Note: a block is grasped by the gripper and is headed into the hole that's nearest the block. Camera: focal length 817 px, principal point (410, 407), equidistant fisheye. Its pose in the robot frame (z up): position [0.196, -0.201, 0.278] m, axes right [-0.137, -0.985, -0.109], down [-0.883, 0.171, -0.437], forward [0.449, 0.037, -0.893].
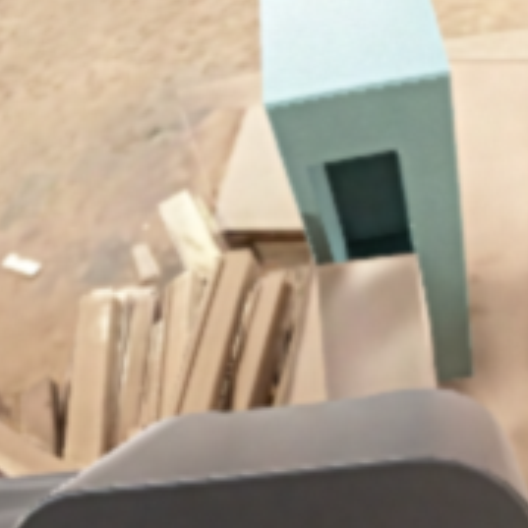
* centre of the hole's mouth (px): (373, 252)
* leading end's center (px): (382, 302)
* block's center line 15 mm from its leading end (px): (387, 355)
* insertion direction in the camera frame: [-0.14, -0.88, 0.45]
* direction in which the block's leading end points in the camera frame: [-0.10, -0.99, 0.12]
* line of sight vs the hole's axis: 52.2°
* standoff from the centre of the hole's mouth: 21.7 mm
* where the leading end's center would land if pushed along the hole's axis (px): (373, 241)
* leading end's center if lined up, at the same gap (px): (382, 312)
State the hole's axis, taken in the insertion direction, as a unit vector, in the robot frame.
[1.00, 0.00, 0.00]
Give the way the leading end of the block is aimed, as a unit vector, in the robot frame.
[0.94, -0.07, 0.33]
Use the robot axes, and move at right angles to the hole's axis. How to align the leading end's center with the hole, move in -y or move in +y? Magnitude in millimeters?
0.7 mm +y
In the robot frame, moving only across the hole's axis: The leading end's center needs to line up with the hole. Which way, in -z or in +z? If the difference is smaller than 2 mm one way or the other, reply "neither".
-z
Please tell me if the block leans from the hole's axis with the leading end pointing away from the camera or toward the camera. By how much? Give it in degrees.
19.7° toward
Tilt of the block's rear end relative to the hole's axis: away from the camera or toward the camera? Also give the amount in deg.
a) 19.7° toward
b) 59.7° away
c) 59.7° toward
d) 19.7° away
d
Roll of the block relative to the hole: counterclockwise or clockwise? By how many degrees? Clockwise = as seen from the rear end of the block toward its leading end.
0.1° counterclockwise
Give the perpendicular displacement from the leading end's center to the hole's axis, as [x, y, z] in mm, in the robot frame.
[0.0, 0.7, -5.1]
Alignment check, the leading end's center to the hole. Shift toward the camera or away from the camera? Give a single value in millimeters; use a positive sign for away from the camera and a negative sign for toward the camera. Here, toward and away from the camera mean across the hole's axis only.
5.2
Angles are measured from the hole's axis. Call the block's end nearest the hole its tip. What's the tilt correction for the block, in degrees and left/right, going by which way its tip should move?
2.8° left
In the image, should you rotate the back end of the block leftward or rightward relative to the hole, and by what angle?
Rightward, 2.8°
